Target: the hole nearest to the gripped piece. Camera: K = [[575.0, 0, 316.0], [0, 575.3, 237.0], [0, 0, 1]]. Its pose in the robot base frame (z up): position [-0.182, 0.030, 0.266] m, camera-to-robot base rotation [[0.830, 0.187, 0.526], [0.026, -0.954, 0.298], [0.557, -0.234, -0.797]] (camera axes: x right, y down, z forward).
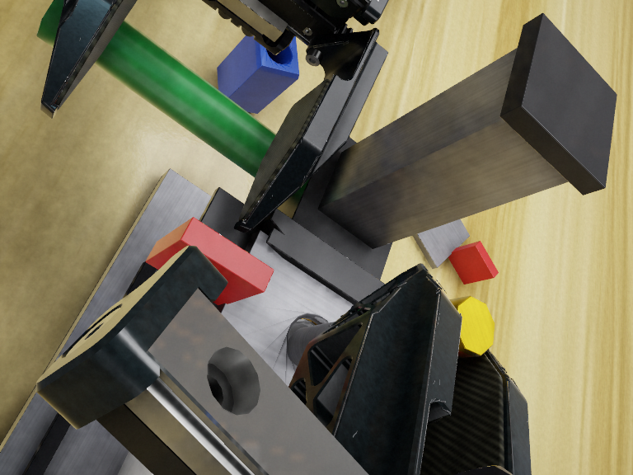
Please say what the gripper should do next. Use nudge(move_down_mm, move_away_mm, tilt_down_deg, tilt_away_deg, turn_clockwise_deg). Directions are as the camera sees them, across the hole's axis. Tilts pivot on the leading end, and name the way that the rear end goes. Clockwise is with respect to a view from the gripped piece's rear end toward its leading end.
nudge(-1.5, 4.7, 0, 0, 0)
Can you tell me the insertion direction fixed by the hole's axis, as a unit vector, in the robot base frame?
[0.00, 0.00, -1.00]
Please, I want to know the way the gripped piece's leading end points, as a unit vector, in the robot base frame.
[-0.01, 0.01, -1.00]
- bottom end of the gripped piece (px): (300, 348)
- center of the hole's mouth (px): (311, 342)
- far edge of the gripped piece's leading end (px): (315, 346)
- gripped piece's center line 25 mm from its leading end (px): (352, 341)
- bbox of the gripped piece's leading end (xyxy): [284, 330, 316, 368]
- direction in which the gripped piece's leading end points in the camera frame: [-0.56, 0.23, 0.79]
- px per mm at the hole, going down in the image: 3.4
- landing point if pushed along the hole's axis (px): (299, 349)
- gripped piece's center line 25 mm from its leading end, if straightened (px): (352, 341)
